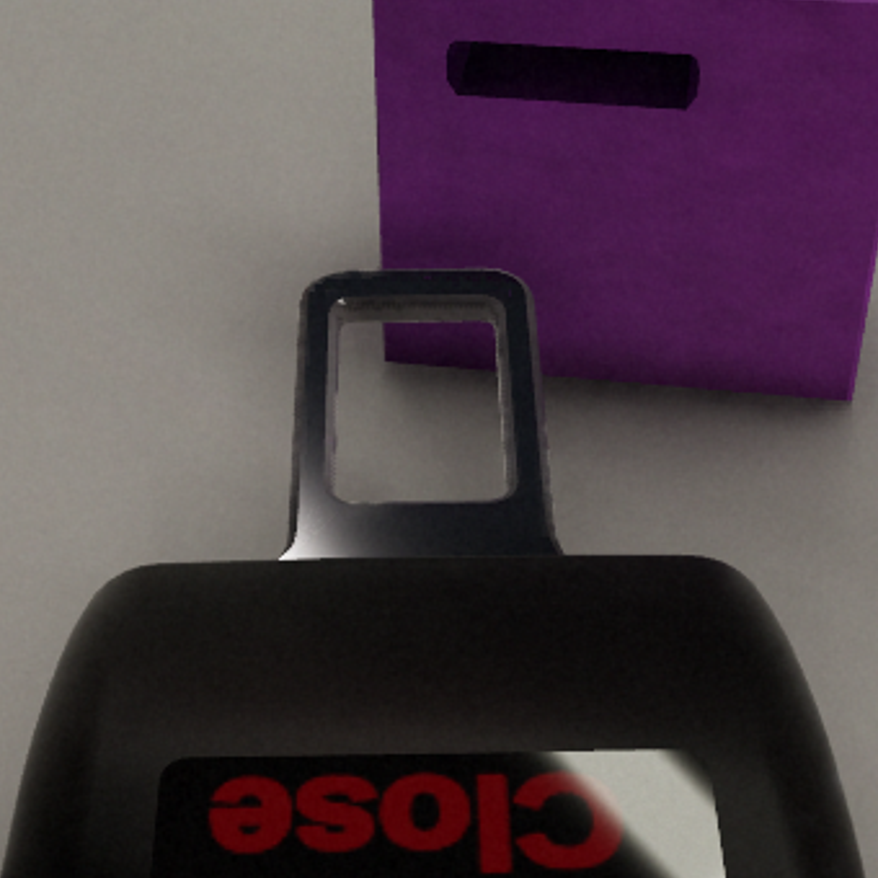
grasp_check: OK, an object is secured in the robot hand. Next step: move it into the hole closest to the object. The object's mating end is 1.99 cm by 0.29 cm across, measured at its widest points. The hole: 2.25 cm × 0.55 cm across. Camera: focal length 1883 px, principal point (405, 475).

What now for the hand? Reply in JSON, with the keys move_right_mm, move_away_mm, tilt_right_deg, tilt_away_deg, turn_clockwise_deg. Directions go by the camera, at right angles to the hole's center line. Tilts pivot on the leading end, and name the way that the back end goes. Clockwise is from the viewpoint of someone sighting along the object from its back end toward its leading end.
{"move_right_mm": 9.0, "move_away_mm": -12.3, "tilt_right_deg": -10, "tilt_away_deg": -2, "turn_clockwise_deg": -1}
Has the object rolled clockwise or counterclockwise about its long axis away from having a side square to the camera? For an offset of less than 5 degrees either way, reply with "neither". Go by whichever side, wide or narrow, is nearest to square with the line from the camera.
neither
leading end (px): (416, 278)
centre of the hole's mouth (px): (571, 75)
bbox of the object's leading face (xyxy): [312, 263, 519, 292]
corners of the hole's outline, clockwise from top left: (446, 39), (701, 55), (696, 110), (446, 94)
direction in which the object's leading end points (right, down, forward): [-0.01, -0.70, 0.71]
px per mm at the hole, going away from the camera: 10.1
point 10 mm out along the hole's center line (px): (560, 132)
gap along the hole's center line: 18.4 mm
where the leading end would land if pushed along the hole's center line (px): (447, 166)
